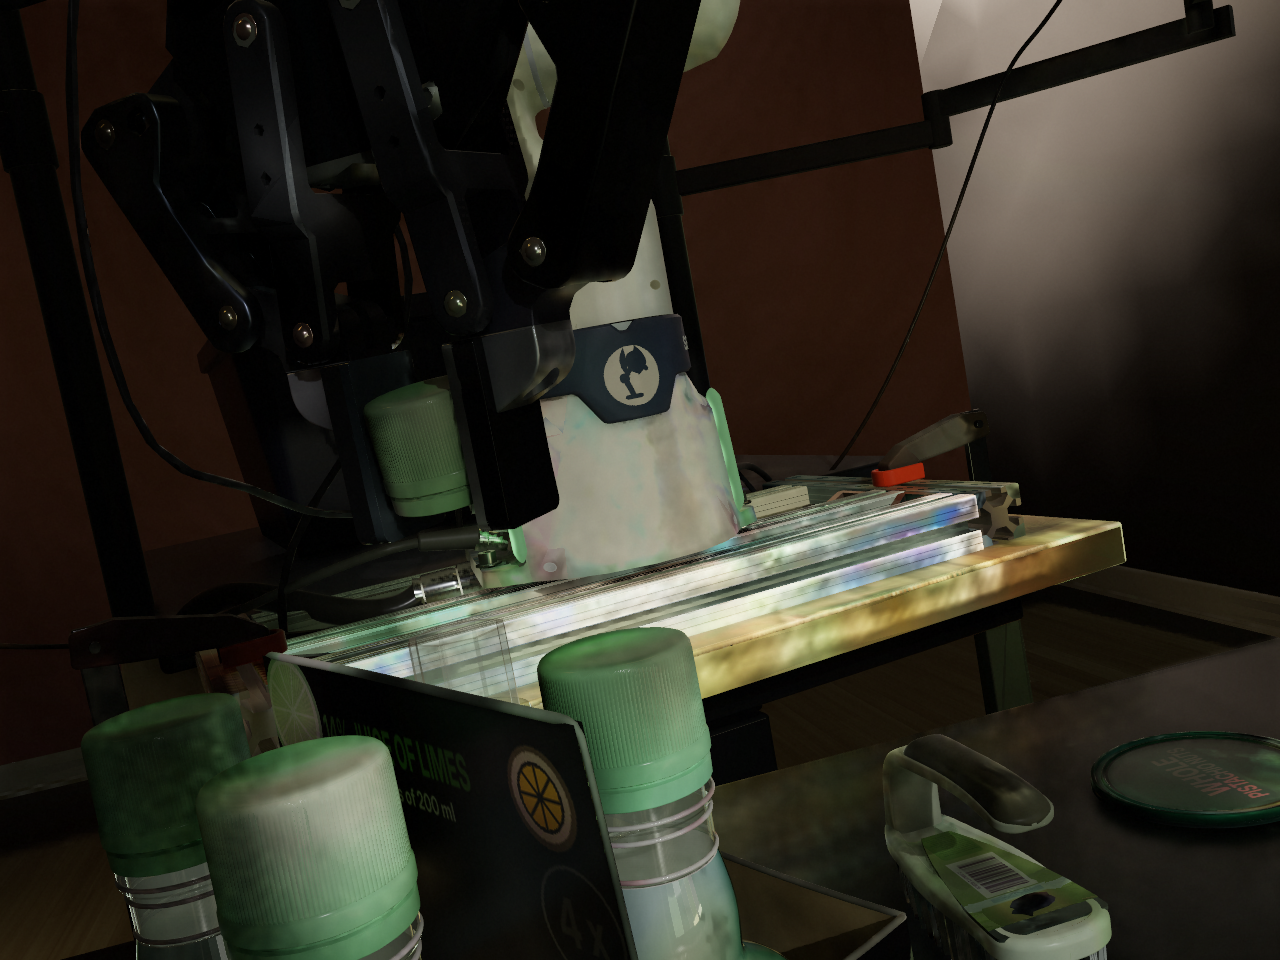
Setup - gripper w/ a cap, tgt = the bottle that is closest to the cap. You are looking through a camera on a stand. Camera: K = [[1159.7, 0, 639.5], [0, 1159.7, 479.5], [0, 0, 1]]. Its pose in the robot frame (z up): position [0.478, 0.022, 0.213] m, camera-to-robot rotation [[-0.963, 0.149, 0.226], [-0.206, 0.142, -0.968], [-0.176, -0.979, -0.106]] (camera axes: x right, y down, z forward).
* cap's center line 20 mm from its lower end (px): [426, 402]
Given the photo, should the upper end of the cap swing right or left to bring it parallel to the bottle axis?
right
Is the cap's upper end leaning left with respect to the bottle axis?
yes
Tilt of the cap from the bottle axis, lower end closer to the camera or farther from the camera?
farther
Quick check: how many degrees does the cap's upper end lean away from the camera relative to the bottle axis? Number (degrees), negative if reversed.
-9
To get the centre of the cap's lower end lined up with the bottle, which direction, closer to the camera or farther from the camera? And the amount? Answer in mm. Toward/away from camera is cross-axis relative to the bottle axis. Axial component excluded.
closer, 7.6 mm
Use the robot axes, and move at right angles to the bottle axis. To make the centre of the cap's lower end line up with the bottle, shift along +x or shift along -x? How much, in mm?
+x, 1.7 mm
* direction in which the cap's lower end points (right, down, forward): [0.24, 0.93, 0.27]
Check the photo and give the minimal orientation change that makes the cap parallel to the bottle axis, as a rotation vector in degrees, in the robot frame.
[10, -2, 0]
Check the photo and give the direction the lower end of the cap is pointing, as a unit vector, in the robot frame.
[-0.03, -0.18, -0.98]
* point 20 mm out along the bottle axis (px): [437, 535]
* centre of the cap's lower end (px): [454, 494]
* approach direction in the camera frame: [0.18, 0.98, 0.11]
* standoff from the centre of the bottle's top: 26.8 mm
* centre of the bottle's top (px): [456, 632]
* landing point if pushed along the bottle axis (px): [479, 619]
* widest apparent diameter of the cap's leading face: 122 px
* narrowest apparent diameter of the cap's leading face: 29 px
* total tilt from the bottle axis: 10 degrees
